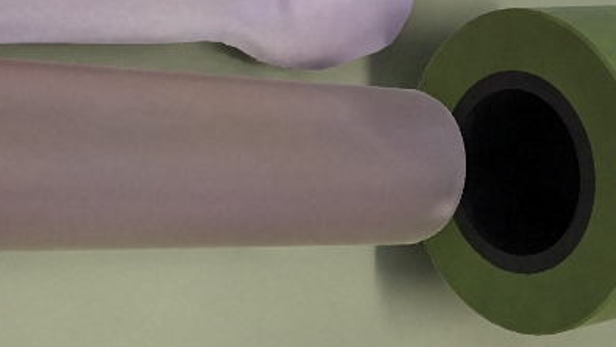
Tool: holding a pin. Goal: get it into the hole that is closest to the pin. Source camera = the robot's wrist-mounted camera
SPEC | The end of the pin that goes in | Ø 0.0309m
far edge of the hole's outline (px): x=454, y=179
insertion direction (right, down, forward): [0.79, -0.08, 0.61]
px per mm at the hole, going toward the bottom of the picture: 4.8
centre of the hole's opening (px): x=513, y=172
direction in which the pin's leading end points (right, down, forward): [0.78, 0.04, 0.63]
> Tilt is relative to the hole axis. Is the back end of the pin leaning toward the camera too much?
Yes
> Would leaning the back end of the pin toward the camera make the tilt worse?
Yes
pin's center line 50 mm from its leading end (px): x=203, y=160
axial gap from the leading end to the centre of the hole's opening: 27.8 mm
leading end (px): x=415, y=166
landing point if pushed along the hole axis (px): x=514, y=154
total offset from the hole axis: 3.9 mm
